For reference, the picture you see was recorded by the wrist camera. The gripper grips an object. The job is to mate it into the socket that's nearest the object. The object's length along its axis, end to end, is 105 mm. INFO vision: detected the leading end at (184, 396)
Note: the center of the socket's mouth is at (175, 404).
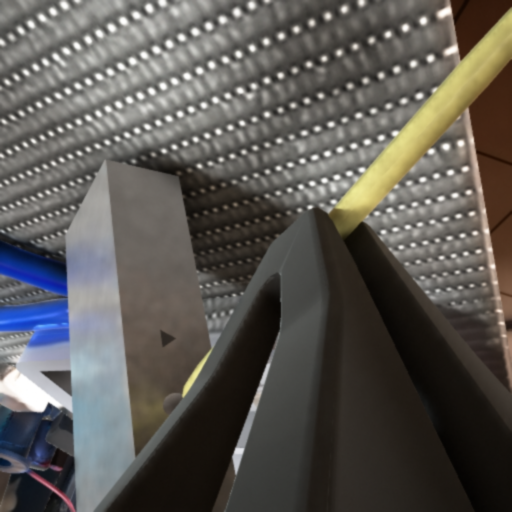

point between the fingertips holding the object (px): (317, 234)
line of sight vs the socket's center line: 30 degrees
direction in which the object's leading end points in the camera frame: [-0.56, 0.69, 0.46]
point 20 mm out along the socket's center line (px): (216, 379)
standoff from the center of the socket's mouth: 5 mm
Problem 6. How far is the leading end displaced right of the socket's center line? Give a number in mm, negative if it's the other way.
0
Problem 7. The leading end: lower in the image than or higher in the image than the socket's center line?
higher
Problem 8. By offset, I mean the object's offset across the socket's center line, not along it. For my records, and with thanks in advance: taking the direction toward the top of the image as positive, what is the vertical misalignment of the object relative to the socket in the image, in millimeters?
+1 mm
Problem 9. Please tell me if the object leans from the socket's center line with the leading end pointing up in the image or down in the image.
down
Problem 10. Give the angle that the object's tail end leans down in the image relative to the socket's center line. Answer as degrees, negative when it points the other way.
-16
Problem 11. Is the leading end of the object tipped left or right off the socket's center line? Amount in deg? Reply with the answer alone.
2 degrees left
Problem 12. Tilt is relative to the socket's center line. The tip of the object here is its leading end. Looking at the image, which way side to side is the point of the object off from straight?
Left
